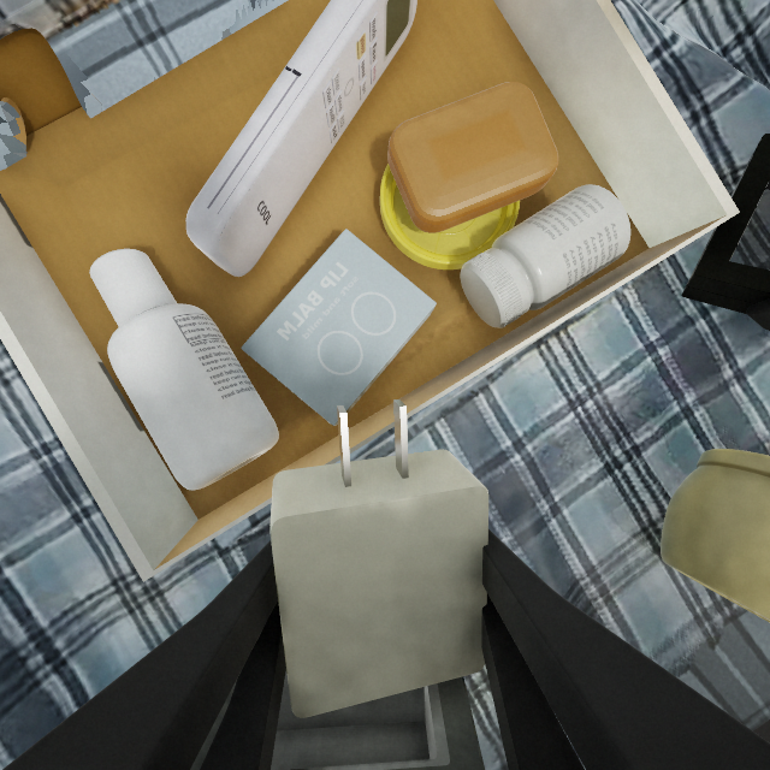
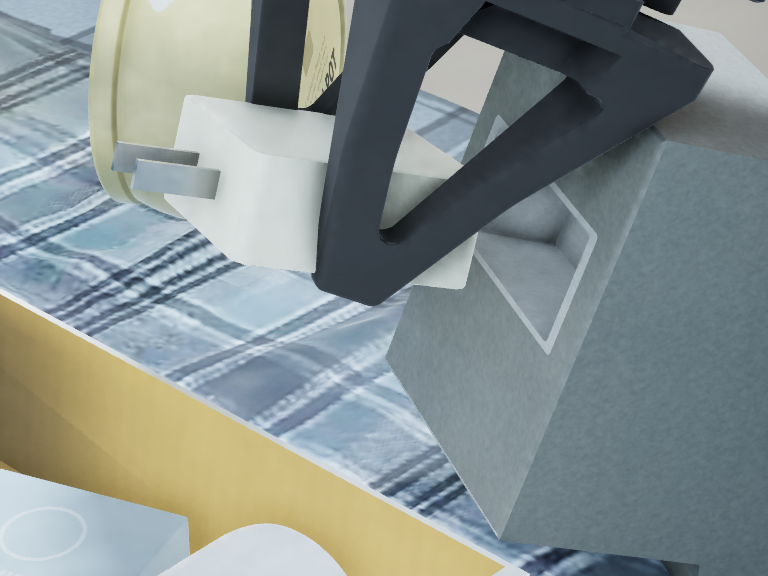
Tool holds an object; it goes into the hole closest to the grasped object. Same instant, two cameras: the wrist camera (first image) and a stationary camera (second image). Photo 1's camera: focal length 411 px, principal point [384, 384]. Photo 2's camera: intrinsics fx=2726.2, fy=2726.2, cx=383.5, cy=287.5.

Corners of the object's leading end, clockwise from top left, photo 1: [293, 641], [450, 606], [484, 672], [295, 722]
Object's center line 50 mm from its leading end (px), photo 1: [374, 473]
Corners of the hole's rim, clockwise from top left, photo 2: [500, 124], [590, 235], [545, 343], [459, 227]
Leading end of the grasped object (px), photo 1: [384, 656]
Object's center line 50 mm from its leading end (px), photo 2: [201, 174]
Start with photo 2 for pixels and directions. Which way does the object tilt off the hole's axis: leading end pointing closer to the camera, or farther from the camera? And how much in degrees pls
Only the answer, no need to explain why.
Closer, 1 degree
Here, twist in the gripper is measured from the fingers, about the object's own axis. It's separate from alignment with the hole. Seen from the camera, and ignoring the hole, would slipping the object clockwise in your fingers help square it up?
Yes
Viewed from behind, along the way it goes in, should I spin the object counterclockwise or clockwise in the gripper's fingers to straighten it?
clockwise
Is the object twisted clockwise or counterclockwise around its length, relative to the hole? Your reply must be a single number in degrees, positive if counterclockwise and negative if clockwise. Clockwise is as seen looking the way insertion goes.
11
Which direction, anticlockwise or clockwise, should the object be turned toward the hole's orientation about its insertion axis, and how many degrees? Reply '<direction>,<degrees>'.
clockwise,11
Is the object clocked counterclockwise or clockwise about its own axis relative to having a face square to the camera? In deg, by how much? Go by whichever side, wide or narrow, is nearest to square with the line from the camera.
Clockwise, 13 degrees
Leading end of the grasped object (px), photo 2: [436, 205]
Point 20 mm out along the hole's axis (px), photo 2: [432, 215]
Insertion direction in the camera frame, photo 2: [0.89, 0.15, 0.44]
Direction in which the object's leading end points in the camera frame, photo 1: [0.04, 0.97, 0.23]
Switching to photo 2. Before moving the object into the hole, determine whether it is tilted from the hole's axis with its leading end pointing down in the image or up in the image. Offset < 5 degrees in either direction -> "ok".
ok
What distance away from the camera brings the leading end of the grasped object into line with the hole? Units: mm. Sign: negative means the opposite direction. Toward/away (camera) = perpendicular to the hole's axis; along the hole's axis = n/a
-13
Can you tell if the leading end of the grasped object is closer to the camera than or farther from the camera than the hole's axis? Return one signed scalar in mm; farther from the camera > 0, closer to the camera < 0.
13
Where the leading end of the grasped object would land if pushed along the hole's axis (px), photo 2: [493, 215]
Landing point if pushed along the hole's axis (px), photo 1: [385, 695]
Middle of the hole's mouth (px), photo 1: [336, 711]
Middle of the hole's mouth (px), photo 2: [522, 231]
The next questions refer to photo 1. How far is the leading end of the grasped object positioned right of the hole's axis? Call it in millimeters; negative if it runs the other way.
13
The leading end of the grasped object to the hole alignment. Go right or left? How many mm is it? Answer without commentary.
Left, 13 mm
